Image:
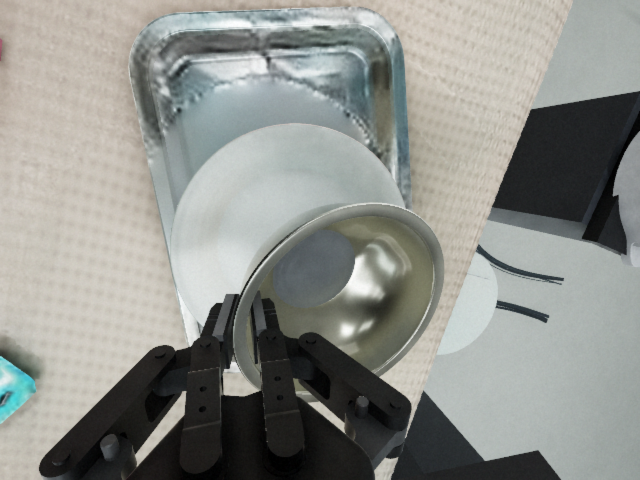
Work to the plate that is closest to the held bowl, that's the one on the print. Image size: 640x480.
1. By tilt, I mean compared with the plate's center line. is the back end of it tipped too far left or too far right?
right
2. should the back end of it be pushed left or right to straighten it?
left
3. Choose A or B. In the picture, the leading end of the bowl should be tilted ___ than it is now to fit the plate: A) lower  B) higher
A
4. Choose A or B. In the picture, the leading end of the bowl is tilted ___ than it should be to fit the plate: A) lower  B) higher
B
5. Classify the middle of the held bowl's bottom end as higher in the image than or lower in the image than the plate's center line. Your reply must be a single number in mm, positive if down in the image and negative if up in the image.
7.9
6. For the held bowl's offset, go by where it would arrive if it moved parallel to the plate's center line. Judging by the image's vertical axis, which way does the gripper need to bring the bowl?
Up
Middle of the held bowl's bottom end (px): (315, 269)
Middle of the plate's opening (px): (300, 250)
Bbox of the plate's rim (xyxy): [178, 131, 404, 353]
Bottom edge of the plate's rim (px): (301, 354)
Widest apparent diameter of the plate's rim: 230 px
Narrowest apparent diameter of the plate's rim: 217 px
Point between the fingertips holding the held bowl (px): (242, 312)
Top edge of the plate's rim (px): (299, 131)
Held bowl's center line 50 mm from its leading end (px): (347, 311)
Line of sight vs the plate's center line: 18.3°
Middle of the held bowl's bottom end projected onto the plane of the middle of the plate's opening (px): (307, 260)
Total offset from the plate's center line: 9.3 mm
